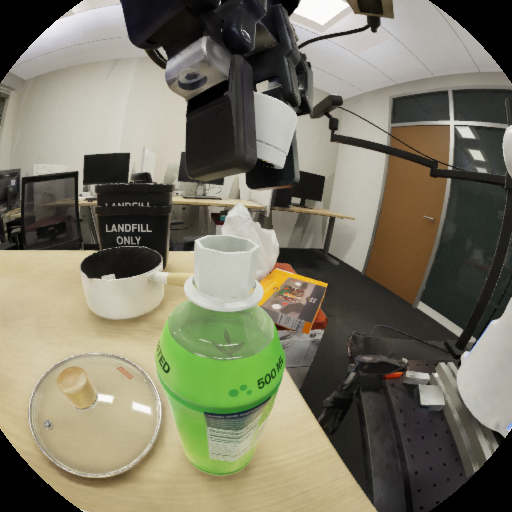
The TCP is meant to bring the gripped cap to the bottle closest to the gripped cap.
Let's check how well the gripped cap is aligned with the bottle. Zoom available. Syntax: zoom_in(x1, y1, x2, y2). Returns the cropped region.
zoom_in(110, 80, 330, 300)
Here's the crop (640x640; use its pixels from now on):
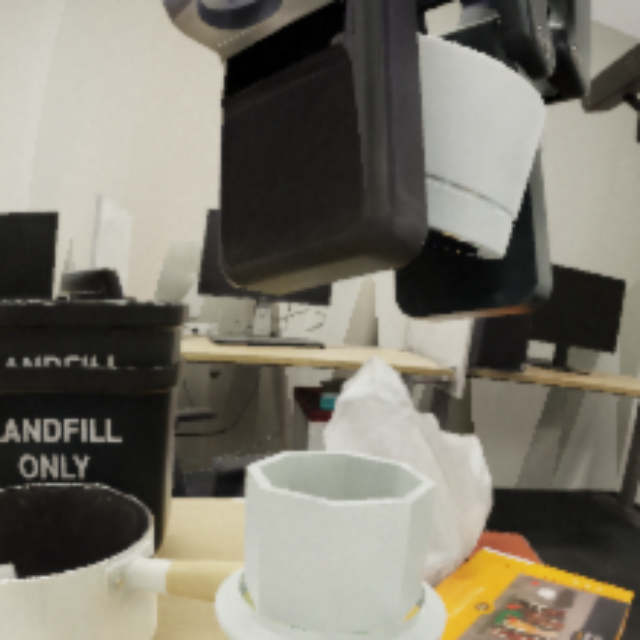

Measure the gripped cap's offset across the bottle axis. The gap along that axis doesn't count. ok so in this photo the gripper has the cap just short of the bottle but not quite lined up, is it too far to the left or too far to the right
too far to the right

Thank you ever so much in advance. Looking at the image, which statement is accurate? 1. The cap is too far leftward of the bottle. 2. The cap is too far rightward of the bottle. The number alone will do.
2

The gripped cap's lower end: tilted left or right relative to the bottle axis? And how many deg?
9.1° left

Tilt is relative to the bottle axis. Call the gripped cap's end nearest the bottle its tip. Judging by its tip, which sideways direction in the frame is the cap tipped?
Left

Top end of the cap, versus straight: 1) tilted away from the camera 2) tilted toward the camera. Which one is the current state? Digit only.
2

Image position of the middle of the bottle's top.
(340, 473)

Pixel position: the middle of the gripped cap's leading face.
(385, 227)

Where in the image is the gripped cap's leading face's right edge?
(500, 261)

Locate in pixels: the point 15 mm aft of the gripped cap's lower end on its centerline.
(420, 116)

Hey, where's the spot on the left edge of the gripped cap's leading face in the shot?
(268, 198)

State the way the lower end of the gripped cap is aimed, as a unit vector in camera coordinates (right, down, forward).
[-0.28, 0.90, 0.33]

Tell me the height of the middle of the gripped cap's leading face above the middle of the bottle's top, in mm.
31.7

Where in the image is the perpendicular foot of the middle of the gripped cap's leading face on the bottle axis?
(367, 224)

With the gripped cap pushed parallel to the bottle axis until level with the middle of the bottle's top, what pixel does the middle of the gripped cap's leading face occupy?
(357, 473)

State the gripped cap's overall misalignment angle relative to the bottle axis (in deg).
9.3
